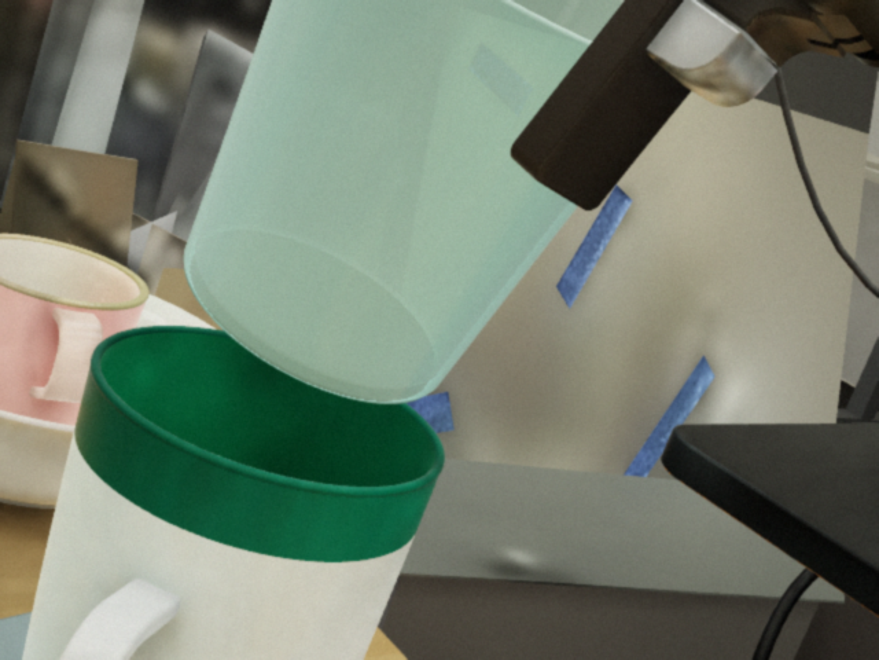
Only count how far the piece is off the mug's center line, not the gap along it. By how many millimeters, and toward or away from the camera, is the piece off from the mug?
7.6 mm away from the camera.

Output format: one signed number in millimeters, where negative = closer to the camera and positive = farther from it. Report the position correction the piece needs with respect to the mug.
-7.6

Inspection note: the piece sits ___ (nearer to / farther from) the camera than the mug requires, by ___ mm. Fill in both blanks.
Farther from, 7.6 mm

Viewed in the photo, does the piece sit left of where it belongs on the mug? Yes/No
No

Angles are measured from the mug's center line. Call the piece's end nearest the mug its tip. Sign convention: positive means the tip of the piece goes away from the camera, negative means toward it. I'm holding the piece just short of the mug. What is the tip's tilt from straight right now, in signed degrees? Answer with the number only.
9.4

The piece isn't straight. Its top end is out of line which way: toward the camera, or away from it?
toward

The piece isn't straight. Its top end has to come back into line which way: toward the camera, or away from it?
away

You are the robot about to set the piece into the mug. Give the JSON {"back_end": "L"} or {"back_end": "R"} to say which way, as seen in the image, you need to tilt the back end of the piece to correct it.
{"back_end": "L"}

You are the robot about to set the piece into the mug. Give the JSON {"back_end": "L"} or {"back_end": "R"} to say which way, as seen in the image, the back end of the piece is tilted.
{"back_end": "R"}

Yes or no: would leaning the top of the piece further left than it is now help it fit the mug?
yes
